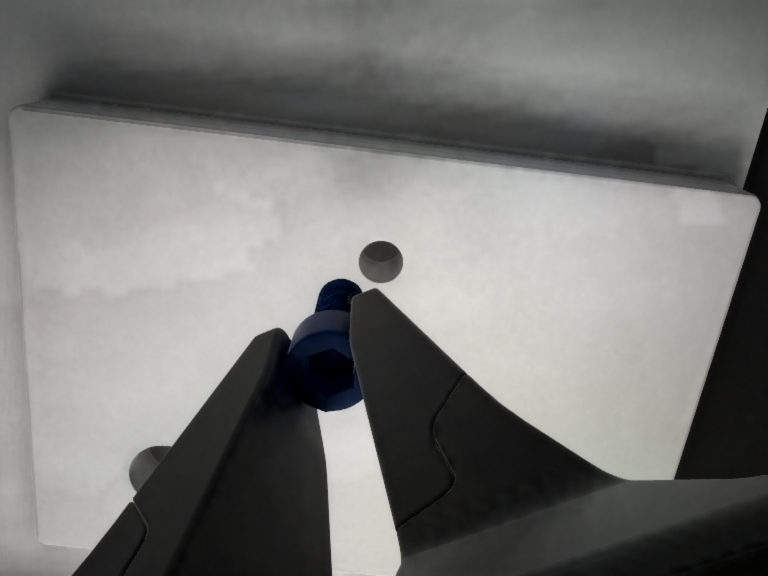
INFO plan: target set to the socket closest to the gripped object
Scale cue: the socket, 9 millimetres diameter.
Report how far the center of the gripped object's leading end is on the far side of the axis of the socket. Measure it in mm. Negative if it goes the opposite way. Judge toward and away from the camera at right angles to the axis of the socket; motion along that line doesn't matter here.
0.0

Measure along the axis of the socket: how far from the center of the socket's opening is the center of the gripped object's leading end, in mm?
22.6 mm

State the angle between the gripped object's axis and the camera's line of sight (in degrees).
21

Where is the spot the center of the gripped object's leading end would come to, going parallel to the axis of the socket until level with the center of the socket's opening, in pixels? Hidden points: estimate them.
(347, 259)

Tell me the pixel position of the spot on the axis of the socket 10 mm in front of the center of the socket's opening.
(381, 278)

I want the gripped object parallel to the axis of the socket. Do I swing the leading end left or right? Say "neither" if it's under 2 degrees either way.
neither

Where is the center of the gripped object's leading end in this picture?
(341, 299)

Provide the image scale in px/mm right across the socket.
4.8

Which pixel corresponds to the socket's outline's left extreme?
(359, 260)

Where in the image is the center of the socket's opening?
(381, 262)

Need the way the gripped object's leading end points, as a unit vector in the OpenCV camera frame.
[0.00, -0.34, 0.94]
